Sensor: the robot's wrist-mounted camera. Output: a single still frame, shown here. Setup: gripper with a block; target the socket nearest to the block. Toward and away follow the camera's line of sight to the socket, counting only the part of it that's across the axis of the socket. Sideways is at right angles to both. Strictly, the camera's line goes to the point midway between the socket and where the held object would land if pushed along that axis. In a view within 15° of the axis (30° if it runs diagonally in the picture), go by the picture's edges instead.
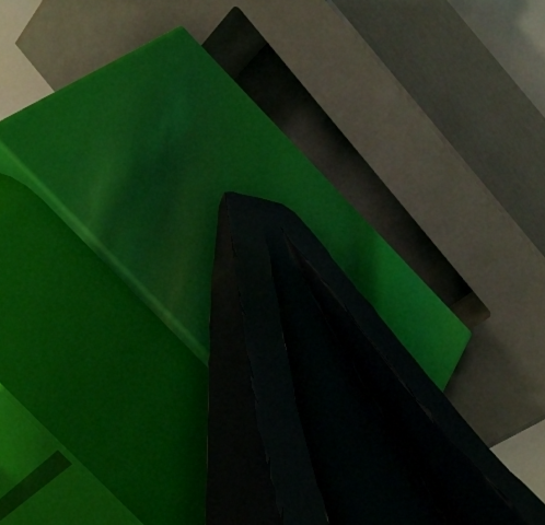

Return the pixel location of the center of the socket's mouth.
(298, 216)
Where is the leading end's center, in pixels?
(272, 233)
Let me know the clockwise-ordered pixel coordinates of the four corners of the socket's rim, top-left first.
(235, 3), (493, 315), (353, 404), (129, 131)
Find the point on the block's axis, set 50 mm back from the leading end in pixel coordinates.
(62, 449)
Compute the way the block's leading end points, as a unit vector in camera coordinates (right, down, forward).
[0.45, -0.51, 0.73]
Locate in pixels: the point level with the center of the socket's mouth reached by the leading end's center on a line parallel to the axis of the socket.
(297, 217)
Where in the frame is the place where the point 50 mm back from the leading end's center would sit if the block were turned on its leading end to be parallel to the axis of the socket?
(56, 381)
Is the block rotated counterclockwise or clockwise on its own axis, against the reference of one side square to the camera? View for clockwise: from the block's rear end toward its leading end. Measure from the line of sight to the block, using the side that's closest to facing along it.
clockwise
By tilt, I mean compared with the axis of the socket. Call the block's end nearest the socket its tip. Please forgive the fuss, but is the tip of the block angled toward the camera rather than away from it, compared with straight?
Yes
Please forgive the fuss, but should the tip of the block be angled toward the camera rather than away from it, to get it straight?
No
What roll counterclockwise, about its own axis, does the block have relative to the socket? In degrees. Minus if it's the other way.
0
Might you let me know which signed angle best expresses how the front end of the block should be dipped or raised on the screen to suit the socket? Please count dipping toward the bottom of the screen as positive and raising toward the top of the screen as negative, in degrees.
+8°
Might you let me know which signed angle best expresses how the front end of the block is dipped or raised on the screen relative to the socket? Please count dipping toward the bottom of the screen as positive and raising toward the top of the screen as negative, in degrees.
-8°
